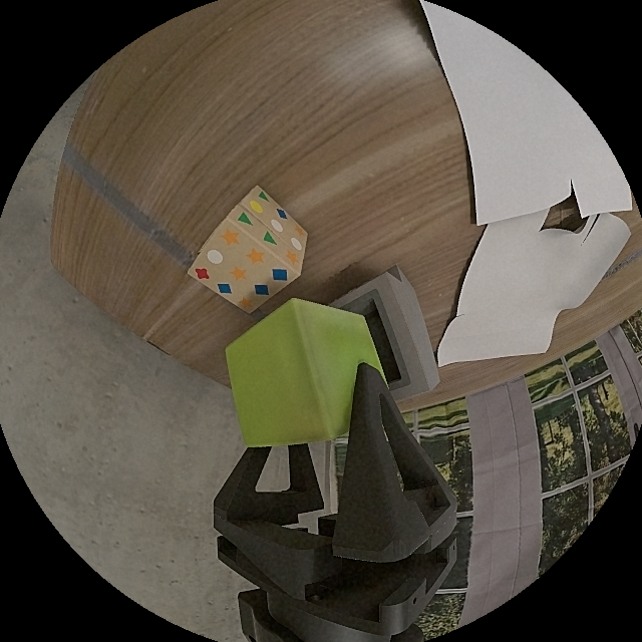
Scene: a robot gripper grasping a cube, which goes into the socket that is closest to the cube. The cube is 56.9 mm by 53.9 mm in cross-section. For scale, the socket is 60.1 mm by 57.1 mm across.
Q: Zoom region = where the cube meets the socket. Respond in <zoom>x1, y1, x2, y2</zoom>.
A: <zoom>230, 230, 480, 480</zoom>
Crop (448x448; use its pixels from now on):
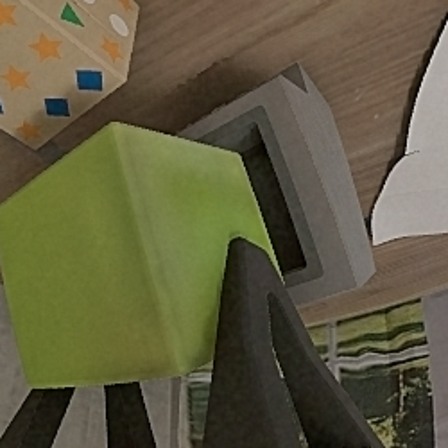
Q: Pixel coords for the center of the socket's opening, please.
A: x=214, y=220
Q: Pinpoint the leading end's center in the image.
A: x=196, y=259
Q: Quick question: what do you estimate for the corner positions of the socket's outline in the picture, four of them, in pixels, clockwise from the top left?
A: x=140, y=181, x=255, y=120, x=308, y=267, x=176, y=306
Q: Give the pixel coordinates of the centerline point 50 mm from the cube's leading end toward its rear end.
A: x=81, y=274
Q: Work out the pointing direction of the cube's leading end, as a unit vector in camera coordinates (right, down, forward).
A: [0.62, 0.10, 0.78]
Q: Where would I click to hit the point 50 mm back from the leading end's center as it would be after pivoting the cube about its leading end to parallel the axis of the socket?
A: x=83, y=280
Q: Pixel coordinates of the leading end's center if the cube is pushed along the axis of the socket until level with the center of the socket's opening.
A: x=228, y=252
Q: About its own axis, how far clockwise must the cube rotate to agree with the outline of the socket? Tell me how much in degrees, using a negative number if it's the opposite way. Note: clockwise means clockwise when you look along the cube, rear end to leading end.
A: +1
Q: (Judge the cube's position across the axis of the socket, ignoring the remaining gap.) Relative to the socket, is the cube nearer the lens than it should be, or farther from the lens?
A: Nearer
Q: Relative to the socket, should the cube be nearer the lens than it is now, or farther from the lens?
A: Farther
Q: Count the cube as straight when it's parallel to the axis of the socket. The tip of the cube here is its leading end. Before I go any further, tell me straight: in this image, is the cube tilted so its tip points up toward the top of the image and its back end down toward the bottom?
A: No
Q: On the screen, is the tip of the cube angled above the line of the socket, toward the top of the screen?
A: No
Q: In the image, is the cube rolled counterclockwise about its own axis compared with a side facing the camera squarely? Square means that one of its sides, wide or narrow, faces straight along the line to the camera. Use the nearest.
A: yes
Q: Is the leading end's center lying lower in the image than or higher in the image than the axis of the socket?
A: lower
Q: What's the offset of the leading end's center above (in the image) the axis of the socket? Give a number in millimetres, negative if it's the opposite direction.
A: -13.3
